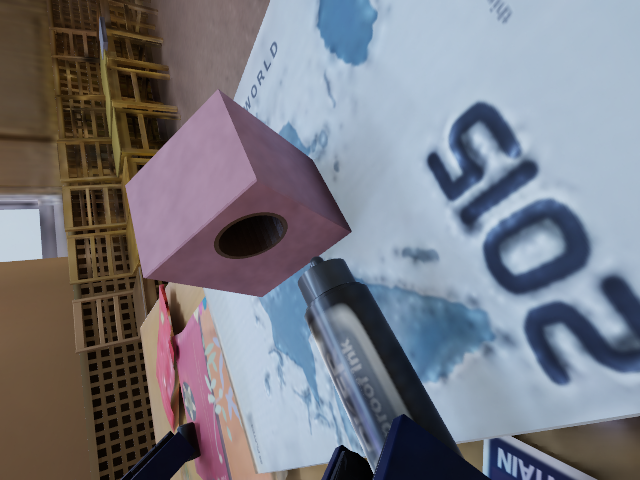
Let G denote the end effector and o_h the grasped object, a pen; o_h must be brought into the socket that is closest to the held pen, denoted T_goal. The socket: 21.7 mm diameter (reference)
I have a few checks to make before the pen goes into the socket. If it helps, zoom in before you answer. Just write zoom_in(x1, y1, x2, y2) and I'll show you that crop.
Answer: zoom_in(160, 80, 530, 450)
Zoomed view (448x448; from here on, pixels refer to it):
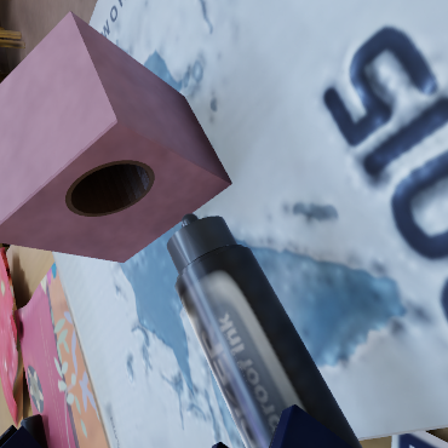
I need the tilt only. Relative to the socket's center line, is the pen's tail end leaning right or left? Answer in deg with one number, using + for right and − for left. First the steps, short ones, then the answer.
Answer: Leading end at (186, 214)
30 mm back along its center line: (241, 323)
If it were straight, that would be at (237, 324)
The difference has a component of 4.1 px right
At about 4.45 px/mm, that's 4.1 / 4.45 = 0.9 mm
Its tail end leans asin(0.9 / 30) = 2° that way, so its leading end points left
So: +2
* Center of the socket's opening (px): (111, 190)
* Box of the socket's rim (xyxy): [70, 163, 149, 213]
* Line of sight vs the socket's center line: 57°
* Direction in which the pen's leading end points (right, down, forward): [-0.42, -0.79, 0.44]
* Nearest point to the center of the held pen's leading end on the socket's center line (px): (130, 239)
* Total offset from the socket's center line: 15.4 mm
